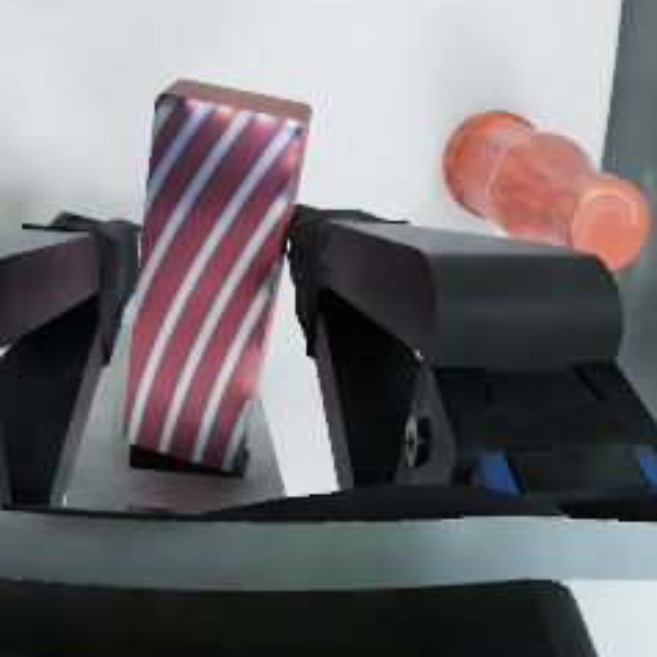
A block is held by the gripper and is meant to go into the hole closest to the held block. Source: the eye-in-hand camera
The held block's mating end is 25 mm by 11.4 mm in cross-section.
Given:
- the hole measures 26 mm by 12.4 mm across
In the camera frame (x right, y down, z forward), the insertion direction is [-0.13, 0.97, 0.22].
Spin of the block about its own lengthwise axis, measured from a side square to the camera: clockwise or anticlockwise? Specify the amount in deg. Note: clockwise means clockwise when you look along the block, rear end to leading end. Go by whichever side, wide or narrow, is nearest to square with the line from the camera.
Clockwise, 11°

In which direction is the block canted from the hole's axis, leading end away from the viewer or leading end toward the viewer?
Away

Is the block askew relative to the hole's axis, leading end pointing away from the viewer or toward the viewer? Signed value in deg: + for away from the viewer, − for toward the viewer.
+12

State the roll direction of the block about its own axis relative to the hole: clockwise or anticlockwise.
Clockwise

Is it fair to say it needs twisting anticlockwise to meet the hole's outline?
Yes

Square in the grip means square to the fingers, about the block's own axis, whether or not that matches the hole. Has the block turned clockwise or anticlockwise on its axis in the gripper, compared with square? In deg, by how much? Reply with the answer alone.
Clockwise, 14°
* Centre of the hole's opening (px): (191, 458)
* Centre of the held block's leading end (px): (185, 442)
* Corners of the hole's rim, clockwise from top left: (130, 438), (249, 449), (255, 479), (129, 468)
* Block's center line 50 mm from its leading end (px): (216, 234)
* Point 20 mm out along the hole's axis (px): (204, 374)
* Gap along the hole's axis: 2.3 mm
